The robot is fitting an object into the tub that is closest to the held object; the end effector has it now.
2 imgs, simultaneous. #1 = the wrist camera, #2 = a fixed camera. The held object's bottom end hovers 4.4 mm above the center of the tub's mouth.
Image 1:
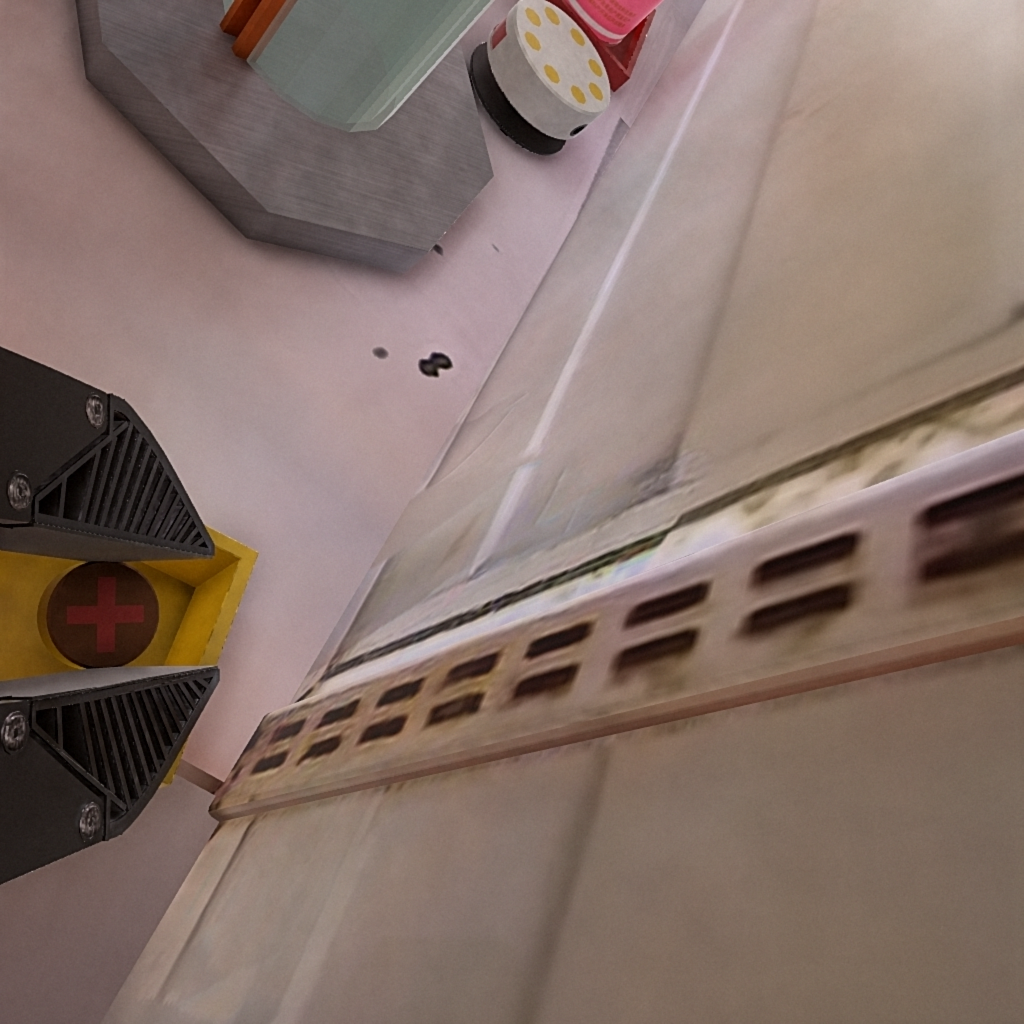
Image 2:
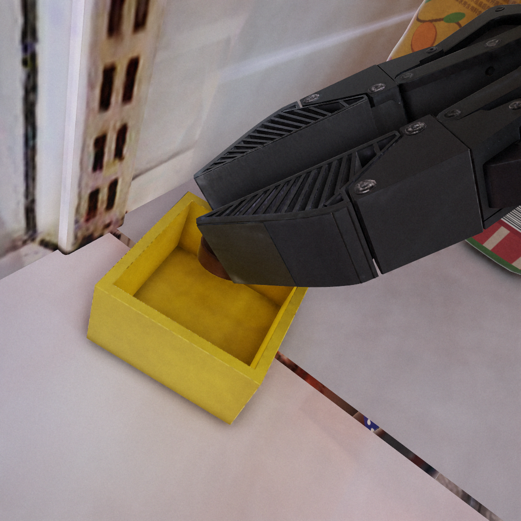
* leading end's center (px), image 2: (229, 261)
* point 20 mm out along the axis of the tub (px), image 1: (129, 581)
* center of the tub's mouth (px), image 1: (96, 606)
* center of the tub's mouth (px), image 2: (219, 274)
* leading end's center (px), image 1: (93, 615)
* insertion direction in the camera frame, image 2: [-0.34, 0.63, 0.70]
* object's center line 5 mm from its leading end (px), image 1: (102, 614)
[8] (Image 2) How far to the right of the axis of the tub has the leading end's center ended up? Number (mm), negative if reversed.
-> 1.0
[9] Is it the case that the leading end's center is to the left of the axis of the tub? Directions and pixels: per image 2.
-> no
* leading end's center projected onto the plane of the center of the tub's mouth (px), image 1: (87, 620)
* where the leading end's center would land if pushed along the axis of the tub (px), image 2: (225, 269)
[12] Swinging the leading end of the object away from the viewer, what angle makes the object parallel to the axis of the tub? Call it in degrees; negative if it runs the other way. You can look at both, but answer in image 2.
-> 11.6
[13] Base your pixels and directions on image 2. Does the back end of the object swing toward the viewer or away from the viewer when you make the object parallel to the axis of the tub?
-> toward
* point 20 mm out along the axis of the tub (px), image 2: (236, 237)
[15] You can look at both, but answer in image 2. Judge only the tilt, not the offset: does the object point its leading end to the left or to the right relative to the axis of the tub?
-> right
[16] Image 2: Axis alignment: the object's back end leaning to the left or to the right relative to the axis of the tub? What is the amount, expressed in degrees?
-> 5.9° left
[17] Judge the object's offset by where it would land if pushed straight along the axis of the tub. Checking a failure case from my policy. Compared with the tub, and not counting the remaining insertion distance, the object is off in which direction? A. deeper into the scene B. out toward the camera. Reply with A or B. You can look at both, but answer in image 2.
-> A
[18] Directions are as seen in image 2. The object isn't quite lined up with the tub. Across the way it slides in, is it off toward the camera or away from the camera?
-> away
